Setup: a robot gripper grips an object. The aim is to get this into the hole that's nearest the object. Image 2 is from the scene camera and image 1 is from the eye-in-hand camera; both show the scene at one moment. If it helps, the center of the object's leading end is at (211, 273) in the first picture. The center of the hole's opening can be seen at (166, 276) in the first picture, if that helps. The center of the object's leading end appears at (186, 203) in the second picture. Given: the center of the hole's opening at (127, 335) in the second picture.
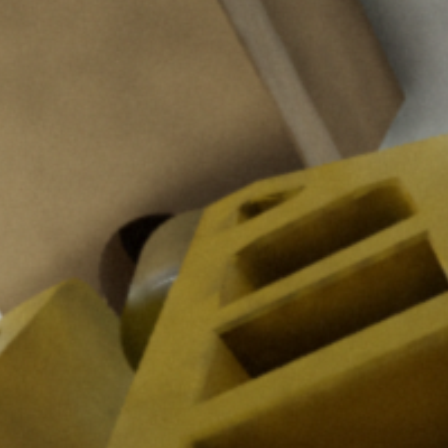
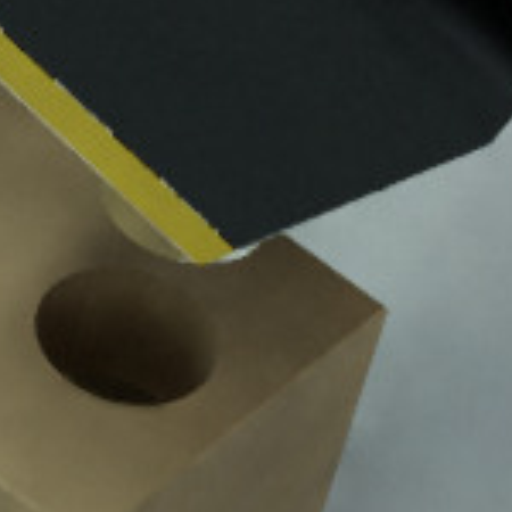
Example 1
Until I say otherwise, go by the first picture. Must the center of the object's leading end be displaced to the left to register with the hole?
Yes
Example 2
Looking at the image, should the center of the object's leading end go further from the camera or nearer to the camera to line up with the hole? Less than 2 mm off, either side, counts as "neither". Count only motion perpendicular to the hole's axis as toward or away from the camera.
Further
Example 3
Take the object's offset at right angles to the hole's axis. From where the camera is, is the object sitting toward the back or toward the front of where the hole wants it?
front
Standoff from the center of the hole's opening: 9 mm
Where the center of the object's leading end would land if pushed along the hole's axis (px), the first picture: (217, 235)
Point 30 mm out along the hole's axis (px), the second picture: (201, 78)
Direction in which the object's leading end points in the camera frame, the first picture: [0.11, -0.33, 0.94]
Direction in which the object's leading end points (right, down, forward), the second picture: [-0.21, 0.67, 0.71]
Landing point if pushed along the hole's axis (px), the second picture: (164, 278)
